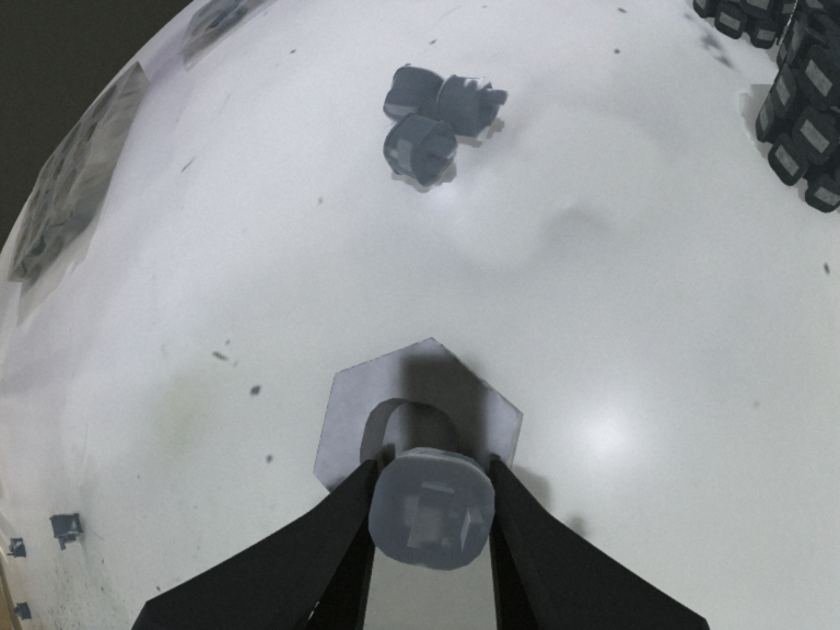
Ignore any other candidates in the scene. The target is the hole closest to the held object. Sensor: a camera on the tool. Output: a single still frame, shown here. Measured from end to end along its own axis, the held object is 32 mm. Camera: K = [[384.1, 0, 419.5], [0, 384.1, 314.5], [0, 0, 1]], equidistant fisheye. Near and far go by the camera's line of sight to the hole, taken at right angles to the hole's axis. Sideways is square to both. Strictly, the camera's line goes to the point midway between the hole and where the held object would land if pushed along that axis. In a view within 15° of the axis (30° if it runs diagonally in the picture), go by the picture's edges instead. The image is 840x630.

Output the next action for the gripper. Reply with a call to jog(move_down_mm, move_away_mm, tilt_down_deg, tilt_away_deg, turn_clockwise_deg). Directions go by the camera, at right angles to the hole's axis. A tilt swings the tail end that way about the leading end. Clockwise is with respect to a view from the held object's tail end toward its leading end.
jog(-18.4, 4.9, -6, 12, 0)
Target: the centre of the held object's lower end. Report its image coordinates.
(434,498)
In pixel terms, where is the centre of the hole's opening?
(406,448)
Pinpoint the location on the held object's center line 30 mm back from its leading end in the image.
(429,526)
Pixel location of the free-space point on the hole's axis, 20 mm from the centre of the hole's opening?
(382,453)
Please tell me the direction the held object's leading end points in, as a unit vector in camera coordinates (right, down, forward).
[0.07, 0.25, 0.96]
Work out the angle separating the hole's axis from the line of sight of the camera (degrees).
20°
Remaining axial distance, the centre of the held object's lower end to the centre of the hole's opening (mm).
8.3 mm
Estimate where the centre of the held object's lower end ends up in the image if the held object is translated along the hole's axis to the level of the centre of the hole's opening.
(441,493)
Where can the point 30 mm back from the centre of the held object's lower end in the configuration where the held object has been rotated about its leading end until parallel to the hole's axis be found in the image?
(399,522)
